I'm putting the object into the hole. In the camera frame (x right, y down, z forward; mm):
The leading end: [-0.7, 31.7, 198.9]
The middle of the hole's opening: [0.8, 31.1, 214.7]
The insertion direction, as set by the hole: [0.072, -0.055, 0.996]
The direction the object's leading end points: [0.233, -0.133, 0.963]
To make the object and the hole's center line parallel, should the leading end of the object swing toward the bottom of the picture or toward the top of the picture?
down
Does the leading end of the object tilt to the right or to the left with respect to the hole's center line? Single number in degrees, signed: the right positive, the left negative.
9
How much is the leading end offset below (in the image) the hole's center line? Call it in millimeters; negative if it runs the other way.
-0.3
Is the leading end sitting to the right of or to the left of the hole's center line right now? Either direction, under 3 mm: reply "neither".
neither
